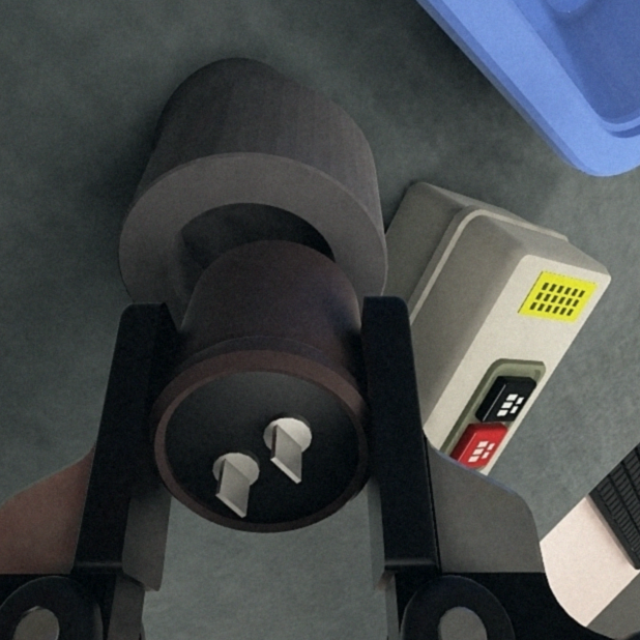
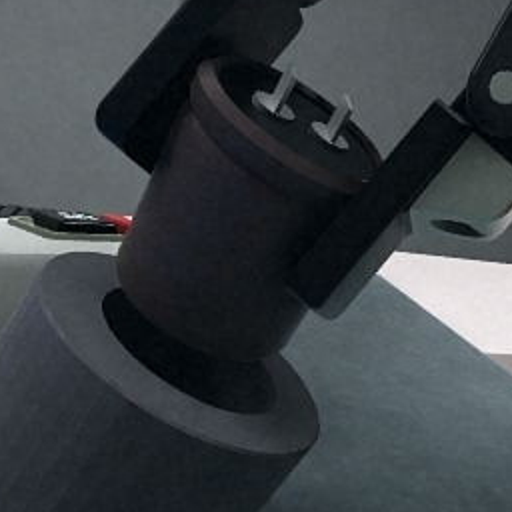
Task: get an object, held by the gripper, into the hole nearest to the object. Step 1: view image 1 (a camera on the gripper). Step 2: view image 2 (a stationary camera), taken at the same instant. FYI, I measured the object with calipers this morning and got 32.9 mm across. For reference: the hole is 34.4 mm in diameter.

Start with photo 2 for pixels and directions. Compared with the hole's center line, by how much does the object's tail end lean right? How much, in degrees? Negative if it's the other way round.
-5

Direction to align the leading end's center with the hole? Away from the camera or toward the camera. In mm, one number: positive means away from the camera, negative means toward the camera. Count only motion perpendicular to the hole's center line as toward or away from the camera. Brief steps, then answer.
Photo 2: leading end at (207,299), hole at (195,350)
Photo 1: leading end at (274,313), hole at (252,273)
Let g be the gap along the axis, d the offset away from photo 2's camera, and s the offset to the right in photo 2
s ≈ -3.4 mm
In photo 2 it looks 9.0 mm out along the axis: 0.91 g + 0.41 d + 0.01 s = 9.0
In photo 1 it looks 5.5 mm across the axis (right is positive): 0.47 d - 0.88 s = 5.5
Solving: g = 7.5 mm, d = 5.3 mm
Final answer: -5.3

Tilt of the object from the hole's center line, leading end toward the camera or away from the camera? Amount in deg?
away, 12°
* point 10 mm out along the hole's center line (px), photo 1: (247,307)
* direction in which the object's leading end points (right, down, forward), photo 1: [0.02, -0.41, 0.91]
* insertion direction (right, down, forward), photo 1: [0.03, -0.61, 0.79]
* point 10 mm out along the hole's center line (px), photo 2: (225,308)
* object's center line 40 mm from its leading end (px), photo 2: (306,114)
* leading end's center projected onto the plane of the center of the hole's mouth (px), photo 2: (185,329)
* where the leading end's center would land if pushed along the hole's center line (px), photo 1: (277,288)

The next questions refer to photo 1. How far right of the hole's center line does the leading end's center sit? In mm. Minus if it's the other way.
5.4

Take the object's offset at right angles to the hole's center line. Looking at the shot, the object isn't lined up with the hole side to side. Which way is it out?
Right

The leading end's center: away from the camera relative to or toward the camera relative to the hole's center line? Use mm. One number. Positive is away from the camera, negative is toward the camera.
3.2
